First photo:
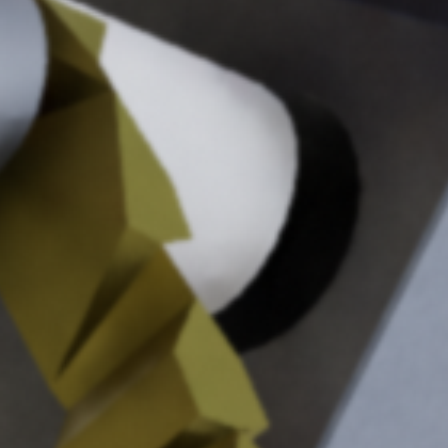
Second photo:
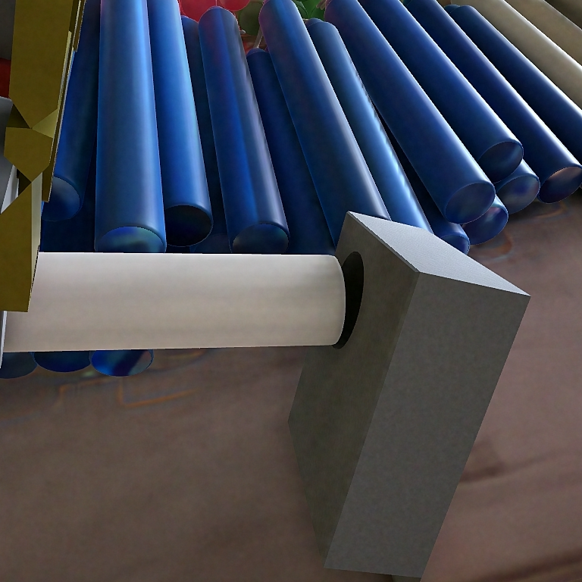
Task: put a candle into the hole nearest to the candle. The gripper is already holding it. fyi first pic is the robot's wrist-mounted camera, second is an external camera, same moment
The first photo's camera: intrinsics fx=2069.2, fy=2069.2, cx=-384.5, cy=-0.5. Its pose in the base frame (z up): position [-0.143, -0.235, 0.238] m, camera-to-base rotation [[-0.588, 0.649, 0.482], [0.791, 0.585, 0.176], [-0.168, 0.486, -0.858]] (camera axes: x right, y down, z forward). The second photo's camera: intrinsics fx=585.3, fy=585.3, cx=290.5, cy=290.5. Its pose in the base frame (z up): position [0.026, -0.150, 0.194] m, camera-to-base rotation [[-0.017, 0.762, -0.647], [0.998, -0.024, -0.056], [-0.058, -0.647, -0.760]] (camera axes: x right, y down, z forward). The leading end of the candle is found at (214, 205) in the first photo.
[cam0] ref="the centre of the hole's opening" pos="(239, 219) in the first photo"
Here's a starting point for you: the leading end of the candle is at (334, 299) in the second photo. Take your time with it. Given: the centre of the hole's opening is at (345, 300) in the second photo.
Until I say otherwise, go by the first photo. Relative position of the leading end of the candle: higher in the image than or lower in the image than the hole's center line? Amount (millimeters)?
0.1 mm higher
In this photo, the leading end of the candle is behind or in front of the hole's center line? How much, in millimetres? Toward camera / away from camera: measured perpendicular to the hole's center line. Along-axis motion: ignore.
0.6 mm behind
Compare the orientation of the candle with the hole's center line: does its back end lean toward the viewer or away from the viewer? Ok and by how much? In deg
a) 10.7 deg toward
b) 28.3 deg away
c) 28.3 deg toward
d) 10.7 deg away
d
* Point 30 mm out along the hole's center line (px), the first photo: (4, 99)
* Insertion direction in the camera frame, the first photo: [0.80, 0.39, 0.45]
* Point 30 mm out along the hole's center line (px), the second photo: (232, 277)
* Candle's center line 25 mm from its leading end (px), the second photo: (238, 300)
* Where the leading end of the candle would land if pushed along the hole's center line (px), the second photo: (344, 302)
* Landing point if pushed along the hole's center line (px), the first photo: (235, 216)
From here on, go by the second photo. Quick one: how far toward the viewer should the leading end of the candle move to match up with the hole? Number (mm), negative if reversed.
0.3
